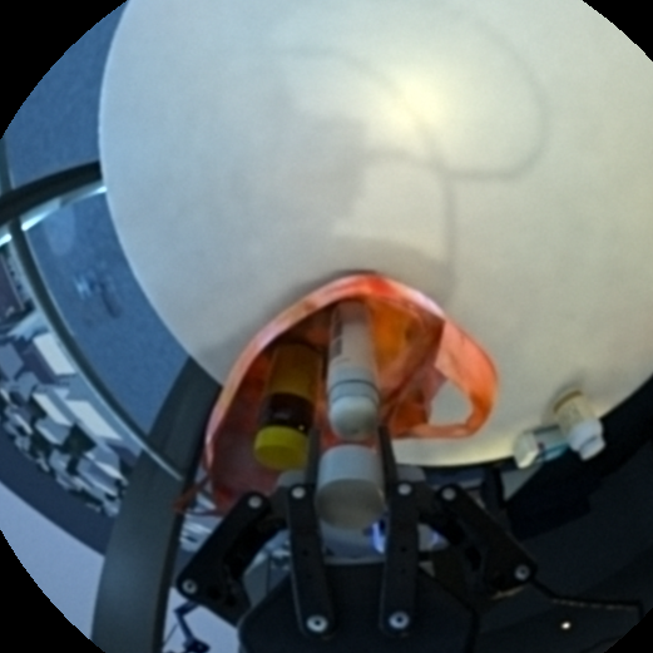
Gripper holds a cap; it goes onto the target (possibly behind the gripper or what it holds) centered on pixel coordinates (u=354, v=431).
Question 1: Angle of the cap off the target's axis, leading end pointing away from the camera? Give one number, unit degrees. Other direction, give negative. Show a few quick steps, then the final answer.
If it were straight, the cap would be seen about 66° from end-on
It's seen about 48° from end-on
Its tail end leans 66 - 48 = 18° closer to the camera, so its leading end points farther from the camera
Answer: 18
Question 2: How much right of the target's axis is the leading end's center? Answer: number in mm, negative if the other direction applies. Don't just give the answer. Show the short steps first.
Leading end at (350, 475), target at (354, 431)
Gap along the axis ≈ 24.8 mm
Pushed straight on, it lands at (350, 435)
Its miss has a component of 3.8 px left
Scale that way ≈ 1.81 px/mm
Offset = 3.8 / 1.81 = 2.1 mm
Answer: -2.1
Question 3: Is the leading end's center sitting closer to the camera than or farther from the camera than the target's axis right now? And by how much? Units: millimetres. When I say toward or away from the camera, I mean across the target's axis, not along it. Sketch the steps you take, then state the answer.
Leading end at (350, 475), target at (354, 431)
Gap along the axis ≈ 24.8 mm
Pushed straight on, it lands at (350, 435)
Its miss has a component of 3.7 px farther from the camera
Scale that way ≈ 0.94 px/mm
Offset = 3.7 / 0.94 = 3.9 mm
Answer: 3.9 mm farther
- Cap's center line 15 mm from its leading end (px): (351, 498)
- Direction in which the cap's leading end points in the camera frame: [-0.01, -0.33, 0.94]
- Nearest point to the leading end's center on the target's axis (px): (355, 472)
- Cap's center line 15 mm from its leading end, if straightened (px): (351, 502)
